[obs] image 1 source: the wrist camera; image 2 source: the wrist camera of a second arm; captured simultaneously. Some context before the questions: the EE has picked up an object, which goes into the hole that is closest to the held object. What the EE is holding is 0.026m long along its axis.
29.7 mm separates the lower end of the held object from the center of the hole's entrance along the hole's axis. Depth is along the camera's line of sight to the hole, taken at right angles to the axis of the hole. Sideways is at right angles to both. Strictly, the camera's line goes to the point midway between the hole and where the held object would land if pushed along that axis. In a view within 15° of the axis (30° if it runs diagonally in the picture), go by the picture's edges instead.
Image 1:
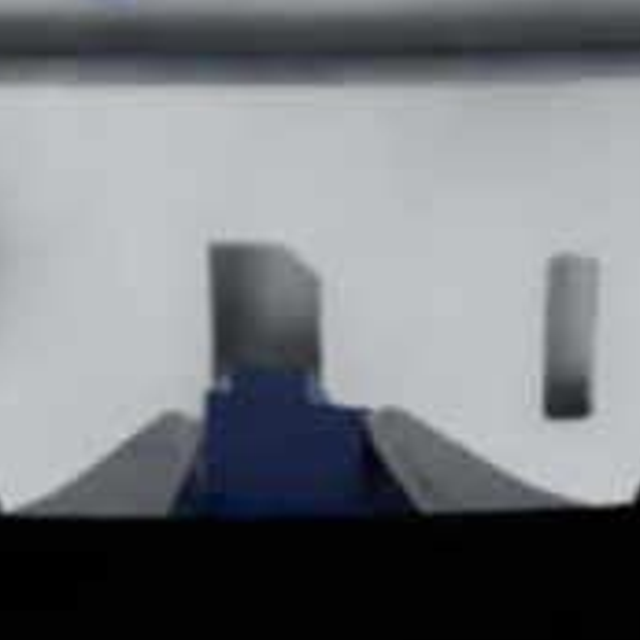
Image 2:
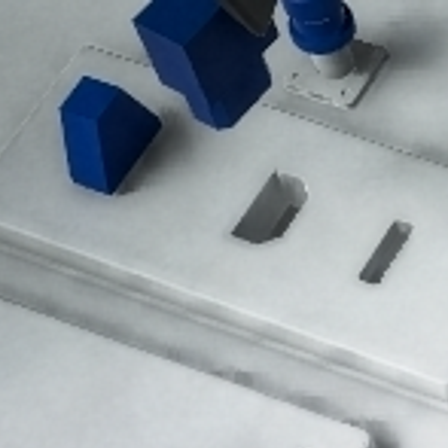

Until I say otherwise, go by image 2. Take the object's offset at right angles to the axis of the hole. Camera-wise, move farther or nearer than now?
Nearer
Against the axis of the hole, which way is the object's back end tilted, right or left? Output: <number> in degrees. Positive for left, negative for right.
0
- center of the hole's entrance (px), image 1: (267, 337)
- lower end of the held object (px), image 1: (266, 460)
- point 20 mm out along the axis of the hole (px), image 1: (268, 433)
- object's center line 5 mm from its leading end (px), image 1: (267, 489)
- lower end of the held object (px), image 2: (236, 97)
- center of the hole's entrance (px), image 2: (273, 208)
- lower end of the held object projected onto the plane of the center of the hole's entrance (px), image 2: (278, 200)
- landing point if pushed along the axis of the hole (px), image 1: (264, 313)
